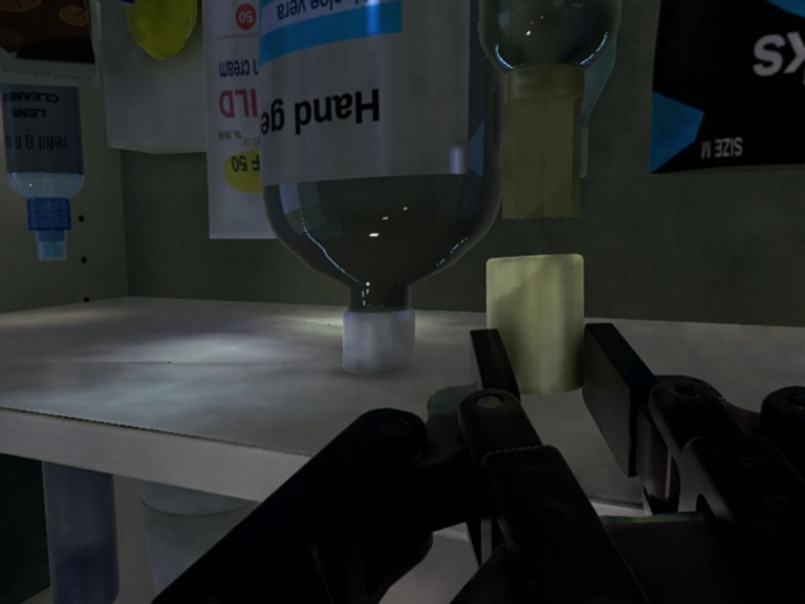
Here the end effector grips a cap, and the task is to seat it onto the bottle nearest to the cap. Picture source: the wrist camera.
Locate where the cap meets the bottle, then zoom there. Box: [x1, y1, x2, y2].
[410, 200, 660, 450]
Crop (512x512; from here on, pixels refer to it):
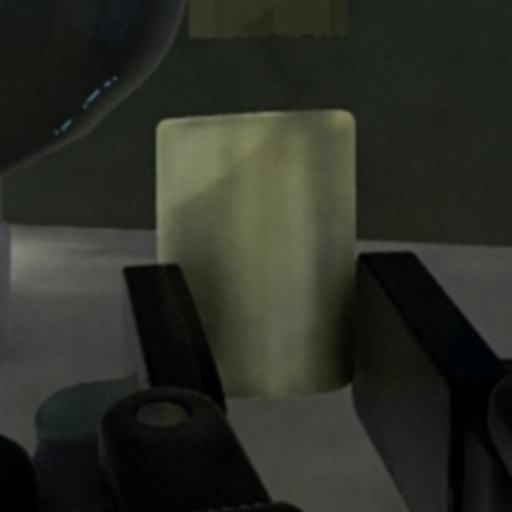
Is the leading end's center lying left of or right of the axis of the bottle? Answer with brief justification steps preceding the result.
Leading end at [253, 114], bottle at [267, 36]
Gap along the axis ≈ 10.0 mm
Pushed straight on, it lands at [254, 35]
Its miss has a component of 12.5 px left
Scale that way ≈ 7.77 px/mm
Offset = 12.5 / 7.77 = 1.6 mm
Answer: left
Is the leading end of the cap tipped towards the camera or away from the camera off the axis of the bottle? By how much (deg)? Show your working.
Leading end at [253, 114]
30 mm back along its center line: [262, 348]
If it were straight, that would be at [250, 345]
The difference has a component of 3.1 px towards the camera
At about 1.65 px/mm, that's 3.1 / 1.65 = 1.9 mm
Its tail end leans asin(1.9 / 30) = 4° that way, so its leading end points away from the camera
Answer: away, 4°
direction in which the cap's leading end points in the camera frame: [-0.05, -1.00, -0.04]
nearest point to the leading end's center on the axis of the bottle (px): [266, 110]
